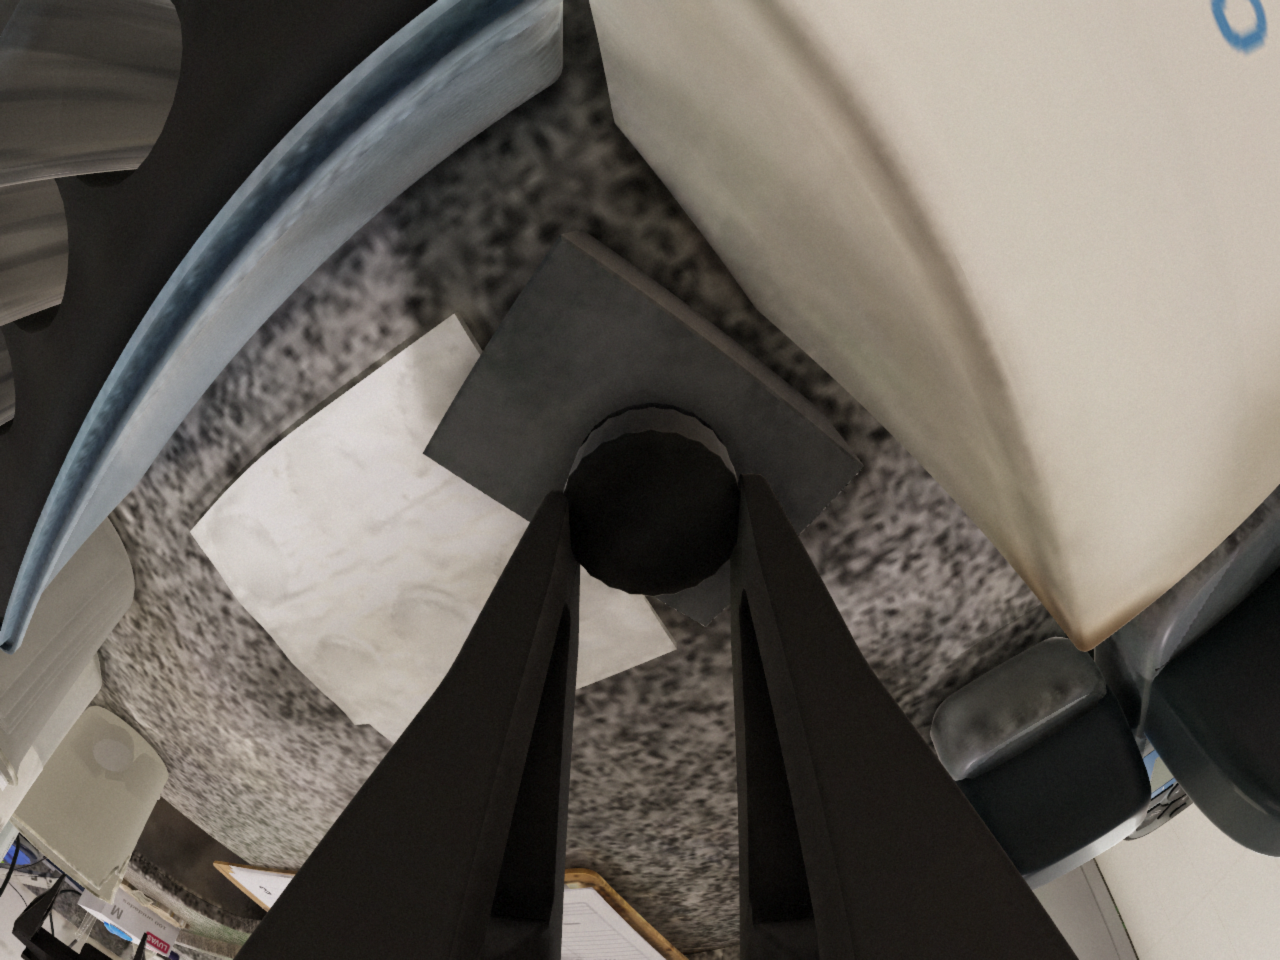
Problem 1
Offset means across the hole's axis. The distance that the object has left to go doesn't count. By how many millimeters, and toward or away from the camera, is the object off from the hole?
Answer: 4 mm toward the camera.
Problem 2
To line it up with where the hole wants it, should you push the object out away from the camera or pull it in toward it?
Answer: Push out
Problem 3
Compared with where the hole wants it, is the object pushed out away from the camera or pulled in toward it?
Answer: Pulled in
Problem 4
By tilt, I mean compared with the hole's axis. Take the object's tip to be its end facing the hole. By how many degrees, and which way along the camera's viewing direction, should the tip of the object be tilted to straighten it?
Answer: 4° toward the camera
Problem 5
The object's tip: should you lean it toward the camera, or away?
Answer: toward
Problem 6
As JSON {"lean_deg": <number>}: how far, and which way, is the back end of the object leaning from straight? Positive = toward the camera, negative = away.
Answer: {"lean_deg": 4}
